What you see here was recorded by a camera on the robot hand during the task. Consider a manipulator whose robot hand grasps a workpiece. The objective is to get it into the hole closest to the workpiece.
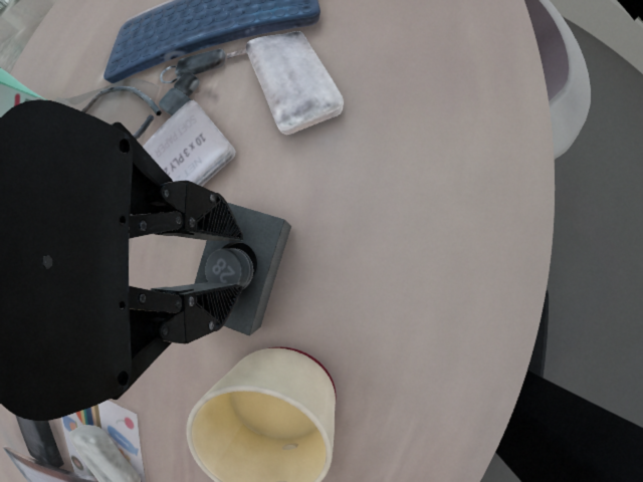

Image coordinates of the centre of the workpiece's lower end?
[234, 269]
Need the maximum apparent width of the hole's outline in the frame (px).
44 px
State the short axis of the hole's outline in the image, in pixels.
41 px
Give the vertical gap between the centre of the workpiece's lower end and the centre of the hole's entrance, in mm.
3.9 mm
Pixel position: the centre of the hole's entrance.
[235, 263]
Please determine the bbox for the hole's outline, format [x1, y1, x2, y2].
[215, 241, 257, 286]
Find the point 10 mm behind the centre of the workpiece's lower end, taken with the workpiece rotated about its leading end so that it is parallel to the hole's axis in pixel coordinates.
[229, 269]
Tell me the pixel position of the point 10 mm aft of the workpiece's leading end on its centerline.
[227, 270]
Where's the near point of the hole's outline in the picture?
[257, 264]
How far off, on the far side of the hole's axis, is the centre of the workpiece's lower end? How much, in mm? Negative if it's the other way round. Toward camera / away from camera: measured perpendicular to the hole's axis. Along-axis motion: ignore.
-0.3
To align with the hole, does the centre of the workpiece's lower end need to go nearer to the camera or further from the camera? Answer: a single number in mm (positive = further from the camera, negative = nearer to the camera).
+0.3
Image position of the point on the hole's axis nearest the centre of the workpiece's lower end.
[234, 263]
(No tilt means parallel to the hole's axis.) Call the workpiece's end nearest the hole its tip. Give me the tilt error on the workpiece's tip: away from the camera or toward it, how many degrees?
Toward the camera, 9°
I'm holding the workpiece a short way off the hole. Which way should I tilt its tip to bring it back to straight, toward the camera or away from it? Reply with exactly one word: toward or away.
away
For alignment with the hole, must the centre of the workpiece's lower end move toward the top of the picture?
Yes
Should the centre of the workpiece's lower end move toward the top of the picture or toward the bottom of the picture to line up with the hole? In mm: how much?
Up, 4.3 mm
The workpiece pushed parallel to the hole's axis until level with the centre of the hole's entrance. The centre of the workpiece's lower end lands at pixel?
[236, 269]
